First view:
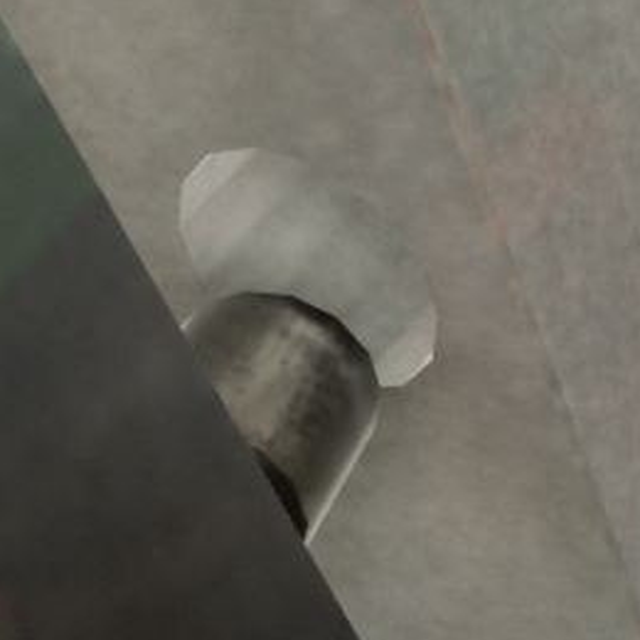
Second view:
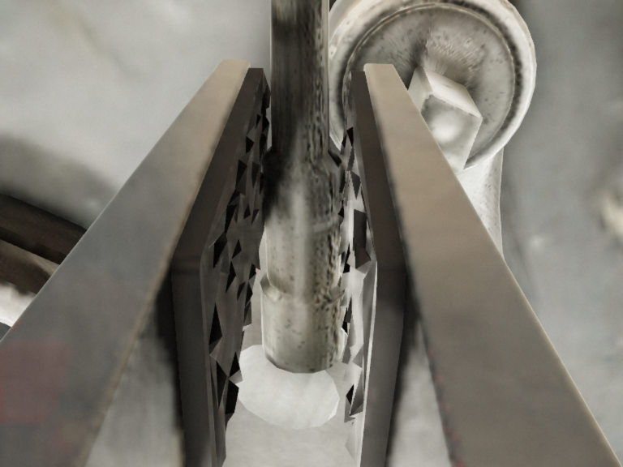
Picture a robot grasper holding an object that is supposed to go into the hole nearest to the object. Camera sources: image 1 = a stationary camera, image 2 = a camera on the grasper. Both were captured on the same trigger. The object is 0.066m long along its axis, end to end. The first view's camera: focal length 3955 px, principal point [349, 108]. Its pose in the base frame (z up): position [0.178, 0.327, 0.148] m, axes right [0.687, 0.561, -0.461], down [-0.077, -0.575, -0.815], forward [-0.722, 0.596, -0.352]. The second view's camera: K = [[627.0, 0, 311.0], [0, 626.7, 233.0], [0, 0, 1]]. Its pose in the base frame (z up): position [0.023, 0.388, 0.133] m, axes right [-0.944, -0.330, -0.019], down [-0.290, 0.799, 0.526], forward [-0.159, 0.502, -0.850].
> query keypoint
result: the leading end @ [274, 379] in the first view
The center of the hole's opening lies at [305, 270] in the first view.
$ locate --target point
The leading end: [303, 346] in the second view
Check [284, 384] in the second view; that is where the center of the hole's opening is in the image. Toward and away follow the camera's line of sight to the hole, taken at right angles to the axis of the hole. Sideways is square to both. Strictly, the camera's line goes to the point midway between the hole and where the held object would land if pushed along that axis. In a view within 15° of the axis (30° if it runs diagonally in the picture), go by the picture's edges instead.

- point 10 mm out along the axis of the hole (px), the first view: [208, 372]
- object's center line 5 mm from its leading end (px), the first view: [246, 425]
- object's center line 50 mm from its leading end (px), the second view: [300, 49]
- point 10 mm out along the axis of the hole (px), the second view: [304, 341]
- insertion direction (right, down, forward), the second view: [-0.33, 0.80, 0.50]
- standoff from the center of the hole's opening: 5.1 mm
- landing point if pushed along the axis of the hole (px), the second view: [293, 367]
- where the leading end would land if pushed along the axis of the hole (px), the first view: [323, 327]

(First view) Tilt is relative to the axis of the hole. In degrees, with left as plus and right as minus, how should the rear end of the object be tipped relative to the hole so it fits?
+7.6°

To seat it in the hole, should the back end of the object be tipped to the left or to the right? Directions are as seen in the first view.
left

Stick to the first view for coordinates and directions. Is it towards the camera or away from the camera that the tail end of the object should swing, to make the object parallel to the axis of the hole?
away

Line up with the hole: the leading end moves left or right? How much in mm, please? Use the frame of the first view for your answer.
left, 3.1 mm

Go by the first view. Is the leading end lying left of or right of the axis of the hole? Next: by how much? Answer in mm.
right, 3.1 mm

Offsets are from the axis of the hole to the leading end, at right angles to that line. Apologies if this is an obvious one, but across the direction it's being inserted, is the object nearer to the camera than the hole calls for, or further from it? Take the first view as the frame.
further

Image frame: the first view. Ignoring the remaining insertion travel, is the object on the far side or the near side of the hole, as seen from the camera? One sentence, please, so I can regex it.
It is on the far side.
